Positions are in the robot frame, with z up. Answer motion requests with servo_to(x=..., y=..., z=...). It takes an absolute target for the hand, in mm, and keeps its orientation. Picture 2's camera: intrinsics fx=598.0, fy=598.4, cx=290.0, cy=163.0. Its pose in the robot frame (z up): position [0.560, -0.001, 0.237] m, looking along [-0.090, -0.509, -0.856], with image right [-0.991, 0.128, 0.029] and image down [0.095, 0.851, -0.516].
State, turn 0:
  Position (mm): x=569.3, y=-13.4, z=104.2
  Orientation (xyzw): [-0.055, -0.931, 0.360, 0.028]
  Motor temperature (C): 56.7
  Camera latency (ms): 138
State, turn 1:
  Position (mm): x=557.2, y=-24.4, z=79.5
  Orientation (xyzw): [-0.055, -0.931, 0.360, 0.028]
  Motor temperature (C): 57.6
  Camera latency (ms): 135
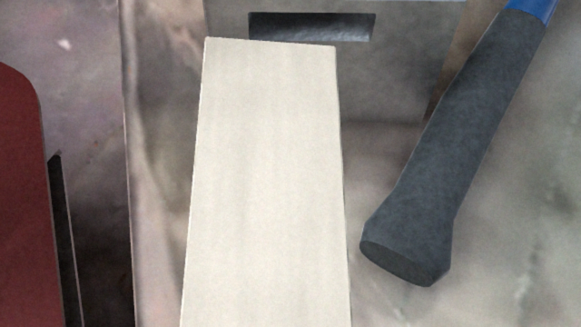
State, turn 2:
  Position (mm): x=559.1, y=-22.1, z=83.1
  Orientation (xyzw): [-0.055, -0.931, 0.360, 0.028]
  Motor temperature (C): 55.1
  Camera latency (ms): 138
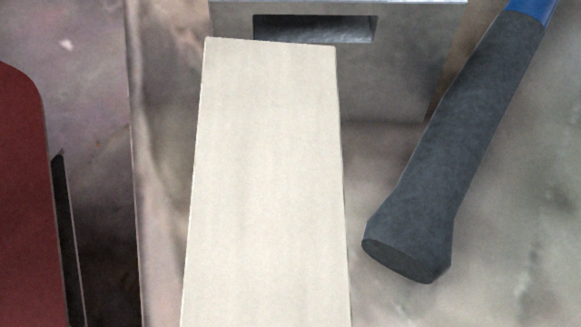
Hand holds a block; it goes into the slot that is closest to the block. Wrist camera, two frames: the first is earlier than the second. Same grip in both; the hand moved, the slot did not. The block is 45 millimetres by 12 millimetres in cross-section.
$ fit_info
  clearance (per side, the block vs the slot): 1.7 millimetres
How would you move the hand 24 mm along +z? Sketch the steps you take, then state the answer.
Now at x=559.1, y=-22.1, z=83.1
Move by x=0.0, y=0.0, z=24.0
x: 559.1 + 0.0 = 559.1
y: -22.1 + 0.0 = -22.1
z: 83.1 + 24.0 = 107.1
Answer: servo_to(x=559.1, y=-22.1, z=107.1)

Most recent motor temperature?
55.1 C

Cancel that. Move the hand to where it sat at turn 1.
servo_to(x=557.2, y=-24.4, z=79.5)
